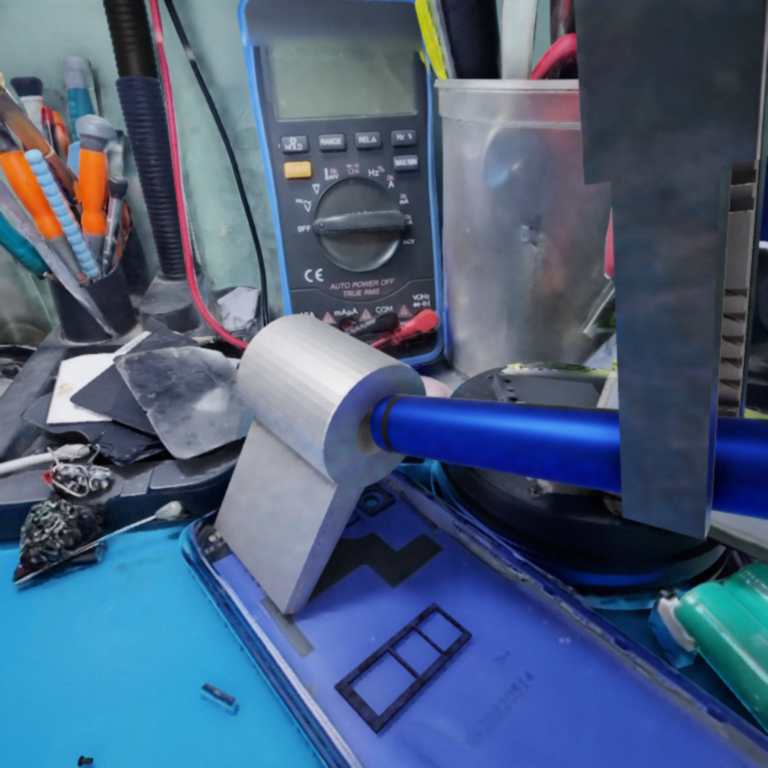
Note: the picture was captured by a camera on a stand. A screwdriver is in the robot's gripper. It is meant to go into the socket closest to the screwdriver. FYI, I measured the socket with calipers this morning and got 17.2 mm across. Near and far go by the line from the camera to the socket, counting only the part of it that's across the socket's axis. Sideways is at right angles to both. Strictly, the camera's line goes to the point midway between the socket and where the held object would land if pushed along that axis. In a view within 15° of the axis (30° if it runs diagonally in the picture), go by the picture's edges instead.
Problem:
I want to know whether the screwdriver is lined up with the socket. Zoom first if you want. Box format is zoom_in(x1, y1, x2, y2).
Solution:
zoom_in(350, 330, 620, 600)
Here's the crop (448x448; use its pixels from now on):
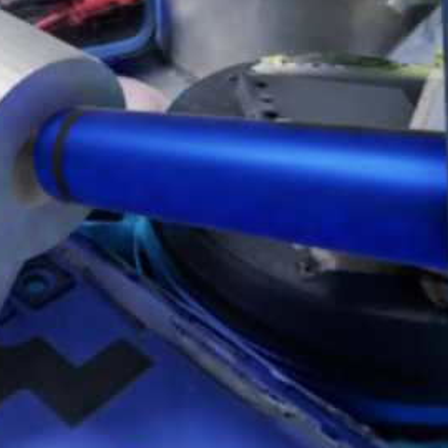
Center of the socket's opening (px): (48, 163)
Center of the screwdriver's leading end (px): (61, 153)
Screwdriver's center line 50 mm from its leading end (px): (338, 187)
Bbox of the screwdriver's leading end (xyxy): [27, 106, 92, 200]
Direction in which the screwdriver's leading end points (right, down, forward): [-0.71, -0.04, 0.70]
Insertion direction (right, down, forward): [-0.66, -0.38, 0.64]
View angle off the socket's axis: 52°
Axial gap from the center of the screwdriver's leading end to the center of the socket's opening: 2.2 mm
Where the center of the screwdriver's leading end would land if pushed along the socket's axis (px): (52, 147)

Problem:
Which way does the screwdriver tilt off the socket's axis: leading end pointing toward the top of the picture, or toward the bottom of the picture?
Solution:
Down

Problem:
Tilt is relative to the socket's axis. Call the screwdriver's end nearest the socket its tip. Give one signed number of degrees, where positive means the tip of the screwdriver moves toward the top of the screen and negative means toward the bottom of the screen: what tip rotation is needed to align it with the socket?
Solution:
18

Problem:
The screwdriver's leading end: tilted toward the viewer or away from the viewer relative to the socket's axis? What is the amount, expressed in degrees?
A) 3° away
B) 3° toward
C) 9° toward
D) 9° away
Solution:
D

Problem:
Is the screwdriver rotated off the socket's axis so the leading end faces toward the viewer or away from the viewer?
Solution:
Away

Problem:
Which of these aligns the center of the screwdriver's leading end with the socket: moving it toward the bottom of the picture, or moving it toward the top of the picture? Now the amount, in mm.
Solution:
Down, 2.7 mm
